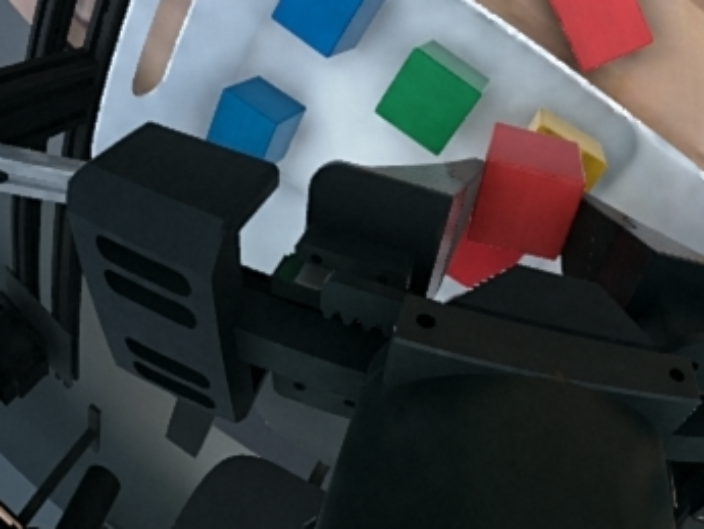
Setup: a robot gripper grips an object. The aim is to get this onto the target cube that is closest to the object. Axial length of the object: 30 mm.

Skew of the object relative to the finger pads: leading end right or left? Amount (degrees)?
0.0°

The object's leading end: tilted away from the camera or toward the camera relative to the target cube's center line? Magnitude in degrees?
toward, 6.6°

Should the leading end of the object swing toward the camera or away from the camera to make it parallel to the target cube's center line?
away

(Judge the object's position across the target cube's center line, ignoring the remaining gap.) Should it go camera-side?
No.

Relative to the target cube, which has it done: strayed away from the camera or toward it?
toward

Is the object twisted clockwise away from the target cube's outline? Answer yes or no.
No

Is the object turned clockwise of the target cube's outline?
No.

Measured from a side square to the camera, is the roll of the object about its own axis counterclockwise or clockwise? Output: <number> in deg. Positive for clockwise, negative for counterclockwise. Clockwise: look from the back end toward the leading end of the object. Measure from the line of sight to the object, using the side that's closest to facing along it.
12.6
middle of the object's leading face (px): [526, 168]
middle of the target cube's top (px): [553, 177]
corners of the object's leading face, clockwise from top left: [495, 119], [579, 141], [554, 213], [475, 194]
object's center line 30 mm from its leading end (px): [524, 214]
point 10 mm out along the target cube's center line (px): [553, 188]
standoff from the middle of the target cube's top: 9.0 mm
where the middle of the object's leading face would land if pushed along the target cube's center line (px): [527, 160]
